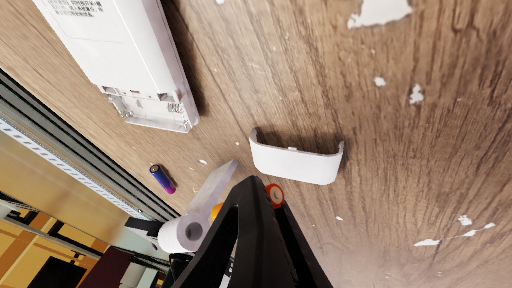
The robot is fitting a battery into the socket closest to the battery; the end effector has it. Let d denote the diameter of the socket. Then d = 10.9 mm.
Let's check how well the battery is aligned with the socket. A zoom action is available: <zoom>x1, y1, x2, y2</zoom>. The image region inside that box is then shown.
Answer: <zoom>160, 160, 260, 260</zoom>
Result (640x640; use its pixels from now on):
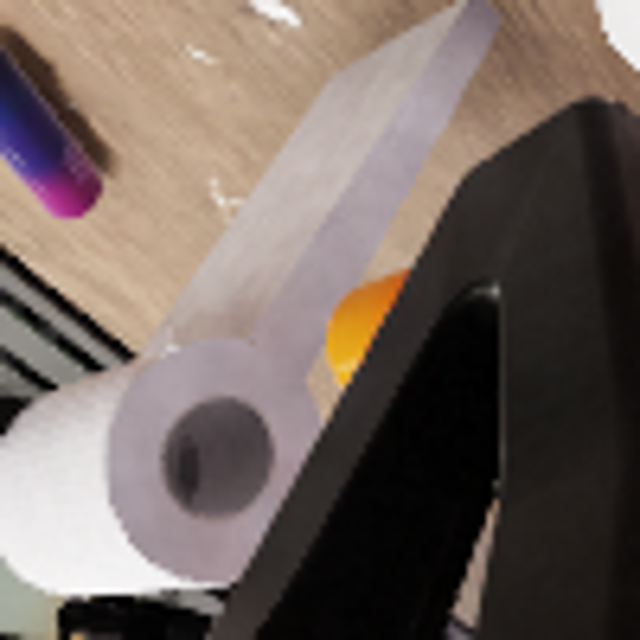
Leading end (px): (375, 346)
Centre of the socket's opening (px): (220, 457)
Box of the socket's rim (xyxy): [165, 398, 272, 517]
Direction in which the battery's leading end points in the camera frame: [-0.65, 0.37, 0.66]
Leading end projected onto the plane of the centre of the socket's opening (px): (221, 391)
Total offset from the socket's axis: 6.1 mm
